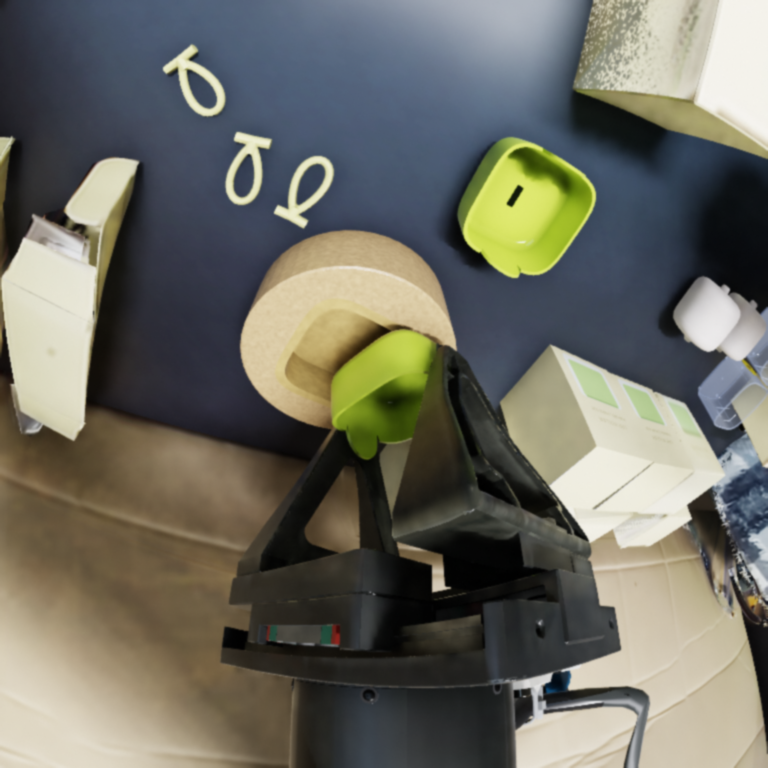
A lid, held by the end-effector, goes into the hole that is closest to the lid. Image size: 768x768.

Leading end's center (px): (393, 366)
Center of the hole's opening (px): (347, 364)
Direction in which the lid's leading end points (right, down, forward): [-0.15, -0.82, 0.55]
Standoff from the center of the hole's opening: 3.8 mm
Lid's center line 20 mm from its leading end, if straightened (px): (396, 403)
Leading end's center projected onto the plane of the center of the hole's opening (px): (393, 359)
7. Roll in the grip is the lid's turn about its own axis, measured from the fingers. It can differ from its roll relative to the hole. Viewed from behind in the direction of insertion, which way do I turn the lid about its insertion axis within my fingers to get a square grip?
Anticlockwise
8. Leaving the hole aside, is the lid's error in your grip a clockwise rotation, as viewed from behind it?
Yes
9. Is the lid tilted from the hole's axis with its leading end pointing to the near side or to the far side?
Near side
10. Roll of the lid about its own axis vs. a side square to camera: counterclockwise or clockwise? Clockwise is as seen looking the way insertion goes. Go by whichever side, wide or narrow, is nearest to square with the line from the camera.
Counterclockwise
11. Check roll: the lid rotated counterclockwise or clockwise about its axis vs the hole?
Clockwise
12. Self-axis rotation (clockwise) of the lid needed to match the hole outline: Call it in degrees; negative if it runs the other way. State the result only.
-11.3
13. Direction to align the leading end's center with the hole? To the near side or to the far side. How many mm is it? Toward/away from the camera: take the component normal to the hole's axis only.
2.4 mm to the far side
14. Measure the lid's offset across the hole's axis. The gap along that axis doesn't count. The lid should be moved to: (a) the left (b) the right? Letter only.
a
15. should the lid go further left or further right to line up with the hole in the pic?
further left
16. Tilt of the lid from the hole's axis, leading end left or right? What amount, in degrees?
7.5 degrees left
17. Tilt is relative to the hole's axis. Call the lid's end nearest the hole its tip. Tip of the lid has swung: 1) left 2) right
1
